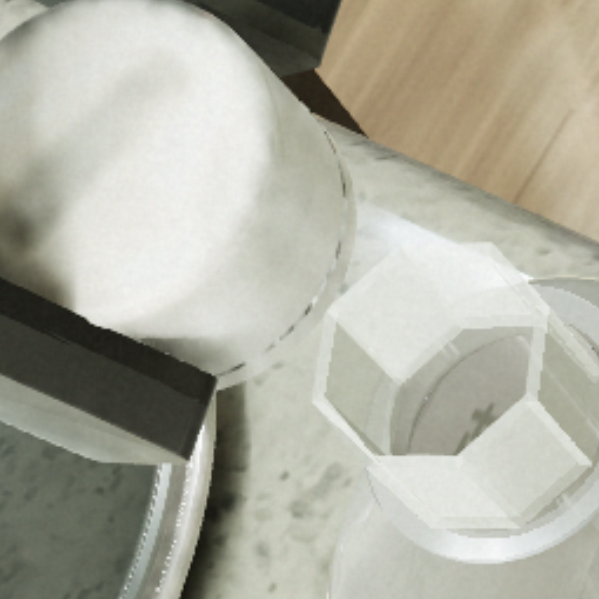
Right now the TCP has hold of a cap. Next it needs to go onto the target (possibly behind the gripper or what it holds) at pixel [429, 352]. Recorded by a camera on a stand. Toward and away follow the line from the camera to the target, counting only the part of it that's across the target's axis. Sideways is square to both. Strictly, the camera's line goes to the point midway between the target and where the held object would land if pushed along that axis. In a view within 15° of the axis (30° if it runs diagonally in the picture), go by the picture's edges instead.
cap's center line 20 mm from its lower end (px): (113, 160)
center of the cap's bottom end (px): (192, 236)
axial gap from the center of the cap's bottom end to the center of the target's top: 36 mm
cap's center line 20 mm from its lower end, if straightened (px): (92, 138)
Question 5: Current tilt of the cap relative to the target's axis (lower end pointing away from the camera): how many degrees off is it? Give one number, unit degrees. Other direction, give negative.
+9
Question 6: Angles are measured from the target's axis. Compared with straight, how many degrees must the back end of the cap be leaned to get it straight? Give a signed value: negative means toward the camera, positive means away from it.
+9°
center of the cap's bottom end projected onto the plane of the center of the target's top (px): (343, 386)
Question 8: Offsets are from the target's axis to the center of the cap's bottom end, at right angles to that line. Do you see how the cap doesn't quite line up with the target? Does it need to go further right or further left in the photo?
It needs to go further right.
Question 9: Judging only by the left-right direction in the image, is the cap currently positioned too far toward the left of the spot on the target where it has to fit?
Yes
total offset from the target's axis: 10 mm
